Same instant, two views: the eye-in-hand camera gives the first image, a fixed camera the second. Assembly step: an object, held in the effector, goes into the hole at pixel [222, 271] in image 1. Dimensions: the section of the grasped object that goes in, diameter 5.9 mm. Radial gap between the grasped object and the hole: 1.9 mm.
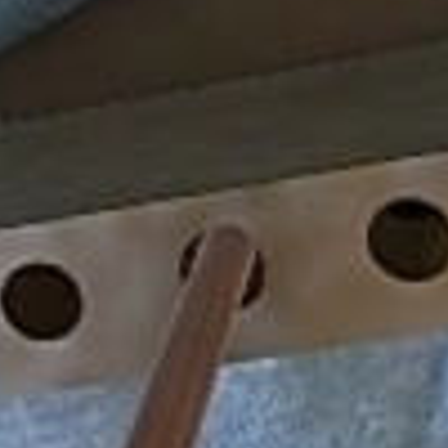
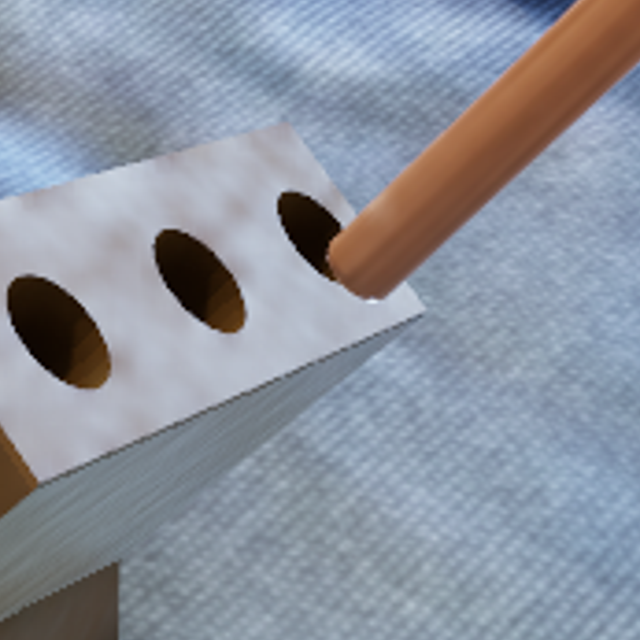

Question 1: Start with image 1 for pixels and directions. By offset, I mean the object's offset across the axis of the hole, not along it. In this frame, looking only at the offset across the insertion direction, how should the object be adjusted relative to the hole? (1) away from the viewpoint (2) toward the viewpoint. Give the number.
1

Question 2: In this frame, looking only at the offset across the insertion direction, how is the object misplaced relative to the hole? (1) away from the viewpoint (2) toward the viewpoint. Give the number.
2

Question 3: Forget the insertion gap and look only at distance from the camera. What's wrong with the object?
Too close to the camera.

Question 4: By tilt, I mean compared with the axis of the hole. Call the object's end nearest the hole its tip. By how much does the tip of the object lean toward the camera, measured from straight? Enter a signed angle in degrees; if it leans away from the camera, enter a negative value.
7°

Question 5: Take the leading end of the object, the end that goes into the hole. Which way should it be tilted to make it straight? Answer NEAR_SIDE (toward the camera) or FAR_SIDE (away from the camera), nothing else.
FAR_SIDE

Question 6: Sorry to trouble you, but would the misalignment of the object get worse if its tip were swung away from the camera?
No

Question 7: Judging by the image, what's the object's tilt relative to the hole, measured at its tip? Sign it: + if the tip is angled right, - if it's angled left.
5°
